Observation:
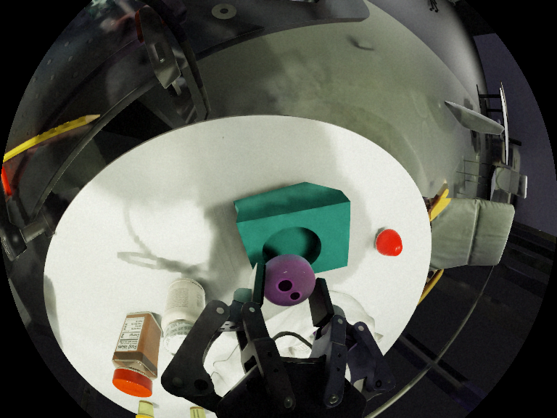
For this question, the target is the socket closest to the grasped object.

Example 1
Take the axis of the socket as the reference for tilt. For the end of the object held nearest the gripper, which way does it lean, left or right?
right
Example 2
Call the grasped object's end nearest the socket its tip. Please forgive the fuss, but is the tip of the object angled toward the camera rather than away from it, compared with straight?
No
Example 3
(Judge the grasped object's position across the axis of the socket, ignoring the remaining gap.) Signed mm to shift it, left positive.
-8.5 mm
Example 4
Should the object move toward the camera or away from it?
toward
